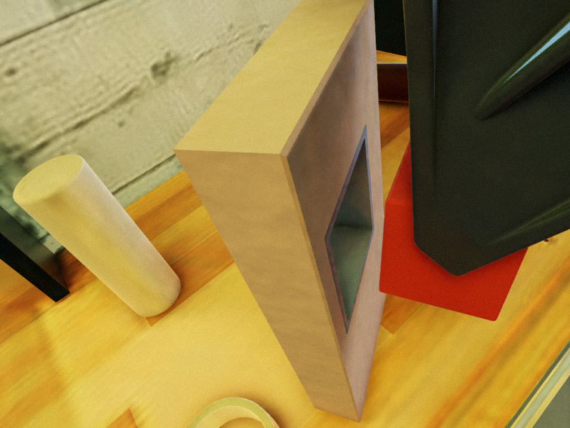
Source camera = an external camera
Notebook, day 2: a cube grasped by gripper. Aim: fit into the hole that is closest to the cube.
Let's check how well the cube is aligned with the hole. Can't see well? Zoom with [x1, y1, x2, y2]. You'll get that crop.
[220, 60, 560, 400]
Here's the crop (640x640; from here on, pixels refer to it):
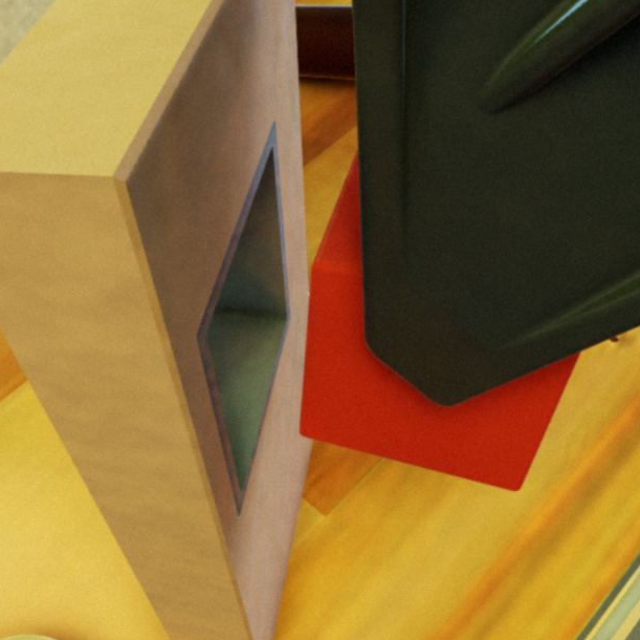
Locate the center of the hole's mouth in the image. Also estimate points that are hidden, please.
(256, 324)
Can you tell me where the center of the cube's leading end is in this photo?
(326, 291)
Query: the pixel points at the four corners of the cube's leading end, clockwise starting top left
(356, 146), (337, 310), (296, 437), (310, 263)
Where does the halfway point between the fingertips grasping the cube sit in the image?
(415, 305)
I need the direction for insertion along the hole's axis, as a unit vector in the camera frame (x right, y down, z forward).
[-0.91, -0.10, 0.40]
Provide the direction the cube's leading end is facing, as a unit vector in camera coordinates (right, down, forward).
[-0.90, -0.18, 0.39]
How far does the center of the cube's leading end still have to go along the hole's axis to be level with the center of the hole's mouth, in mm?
8.0 mm
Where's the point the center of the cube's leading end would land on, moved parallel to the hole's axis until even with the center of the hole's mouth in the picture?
(270, 285)
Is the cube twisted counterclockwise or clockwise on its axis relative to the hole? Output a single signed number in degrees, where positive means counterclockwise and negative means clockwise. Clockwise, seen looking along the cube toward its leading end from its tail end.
-8
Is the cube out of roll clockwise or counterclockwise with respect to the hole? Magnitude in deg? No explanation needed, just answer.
clockwise, 8 degrees
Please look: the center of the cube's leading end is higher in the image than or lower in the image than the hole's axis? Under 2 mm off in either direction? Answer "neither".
higher
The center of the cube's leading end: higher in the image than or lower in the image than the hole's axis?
higher
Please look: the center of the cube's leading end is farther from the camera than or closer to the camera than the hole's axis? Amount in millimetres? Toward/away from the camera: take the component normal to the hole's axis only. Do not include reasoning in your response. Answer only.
farther, 6.6 mm
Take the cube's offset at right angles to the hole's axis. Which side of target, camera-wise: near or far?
Far.
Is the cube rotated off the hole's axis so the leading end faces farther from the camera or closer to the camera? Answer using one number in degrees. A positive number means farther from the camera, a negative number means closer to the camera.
0
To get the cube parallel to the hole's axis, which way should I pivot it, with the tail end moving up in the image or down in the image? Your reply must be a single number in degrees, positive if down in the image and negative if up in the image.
-5
